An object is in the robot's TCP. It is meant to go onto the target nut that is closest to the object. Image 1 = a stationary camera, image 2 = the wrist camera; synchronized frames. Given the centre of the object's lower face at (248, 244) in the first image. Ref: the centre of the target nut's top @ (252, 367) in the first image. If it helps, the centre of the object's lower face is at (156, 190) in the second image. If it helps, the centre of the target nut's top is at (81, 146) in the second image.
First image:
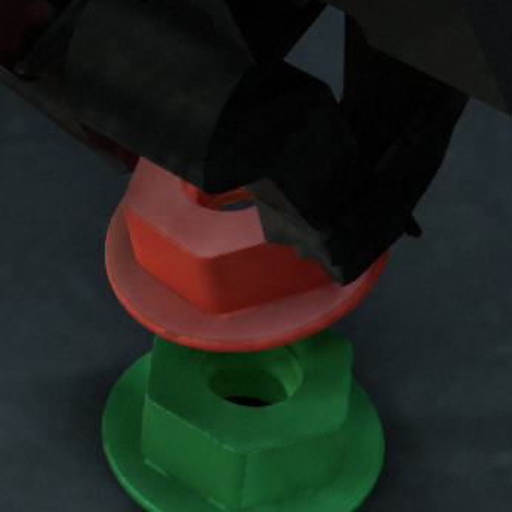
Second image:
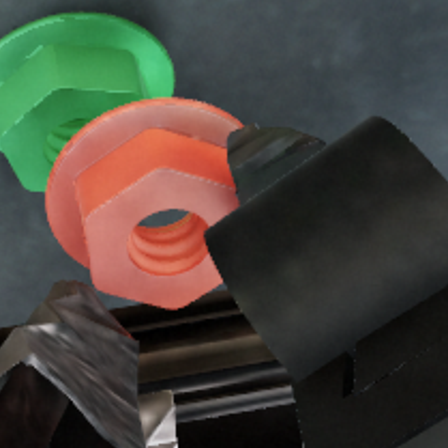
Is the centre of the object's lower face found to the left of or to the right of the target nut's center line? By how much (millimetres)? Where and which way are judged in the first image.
left, 2.1 mm

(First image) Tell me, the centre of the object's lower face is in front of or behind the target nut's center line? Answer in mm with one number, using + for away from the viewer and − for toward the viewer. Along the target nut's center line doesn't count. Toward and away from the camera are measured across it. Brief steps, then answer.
The first image: leading end at (248, 244), target nut at (252, 367)
The second image: leading end at (156, 190), target nut at (81, 146)
Let g be the gap along the axis, d the offset away from the first image's camera, and s the offset to the right in the first image
s ≈ -2.1 mm
In the first image it looks 14.5 mm out along the axis: 0.69 g + 0.72 d = 14.5
In the second image it looks 10.1 mm across the axis (right is positive): 0.94 d - 0.33 s = 10.1
Solving: g = 10.6 mm, d = 10.0 mm
Final answer: 10.0

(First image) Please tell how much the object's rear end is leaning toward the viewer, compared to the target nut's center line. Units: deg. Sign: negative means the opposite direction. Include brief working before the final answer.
Leading end at (248, 244)
10 mm back along its center line: (236, 187)
If it were straight, that would be at (255, 183)
The difference has a component of 5.3 px toward the viewer
At about 5.79 px/mm, that's 5.3 / 5.79 = 0.9 mm
Its rear end leans asin(0.9 / 10) = 5° that way, so its leading end points away from the viewer
Final answer: 5

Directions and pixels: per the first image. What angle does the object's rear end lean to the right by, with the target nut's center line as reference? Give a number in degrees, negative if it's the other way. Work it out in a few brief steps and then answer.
Leading end at (248, 244)
10 mm back along its center line: (236, 187)
If it were straight, that would be at (255, 183)
The difference has a component of 18.5 px to the left
At about 8.57 px/mm, that's 18.5 / 8.57 = 2.2 mm
Its rear end leans asin(2.2 / 10) = 13° that way, so its leading end points to the right
Final answer: -13
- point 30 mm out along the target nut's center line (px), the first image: (274, 183)
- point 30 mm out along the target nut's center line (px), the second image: (111, 302)
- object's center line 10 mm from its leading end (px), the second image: (166, 231)
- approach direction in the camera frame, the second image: [-0.15, -0.75, 0.65]
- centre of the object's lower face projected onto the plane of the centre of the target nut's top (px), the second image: (144, 140)
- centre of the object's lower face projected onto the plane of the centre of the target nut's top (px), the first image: (241, 307)

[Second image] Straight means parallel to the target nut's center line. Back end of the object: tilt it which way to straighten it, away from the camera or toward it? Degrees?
Away from the camera, 14°
